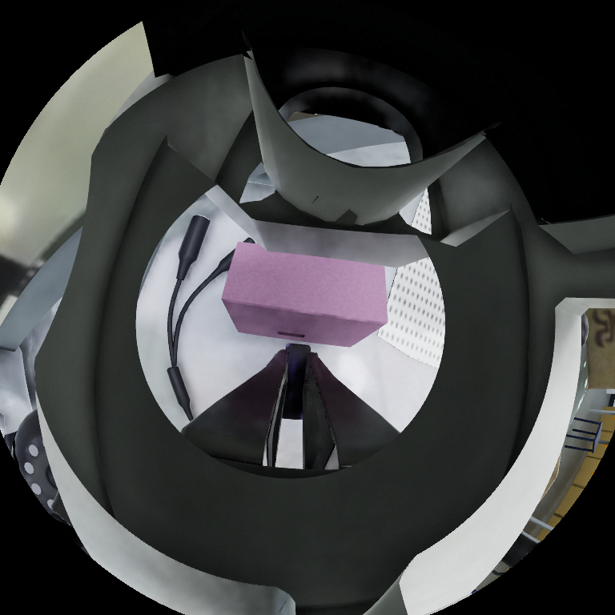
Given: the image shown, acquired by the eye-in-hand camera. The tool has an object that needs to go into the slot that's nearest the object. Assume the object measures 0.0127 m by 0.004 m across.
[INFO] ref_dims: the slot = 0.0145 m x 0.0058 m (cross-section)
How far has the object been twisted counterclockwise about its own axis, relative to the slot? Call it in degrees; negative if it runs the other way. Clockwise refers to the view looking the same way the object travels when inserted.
3
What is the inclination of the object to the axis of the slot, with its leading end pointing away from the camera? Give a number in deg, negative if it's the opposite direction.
-9
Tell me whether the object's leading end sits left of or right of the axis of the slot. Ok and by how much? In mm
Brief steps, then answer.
Leading end at (298, 344), slot at (290, 334)
Gap along the axis ≈ 5.0 mm
Pushed straight in, it lands at (299, 334)
Its miss has a component of 8.6 px right
Scale that way ≈ 1.93 px/mm
Offset = 8.6 / 1.93 = 4.5 mm
Answer: Right, 4.5 mm
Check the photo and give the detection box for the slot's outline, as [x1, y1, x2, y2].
[277, 331, 305, 337]
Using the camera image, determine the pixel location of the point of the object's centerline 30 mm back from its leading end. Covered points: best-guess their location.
(293, 402)
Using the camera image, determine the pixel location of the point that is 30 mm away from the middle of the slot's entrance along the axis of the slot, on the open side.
(284, 392)
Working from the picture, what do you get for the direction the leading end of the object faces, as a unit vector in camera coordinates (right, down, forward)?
[0.09, -0.97, 0.22]
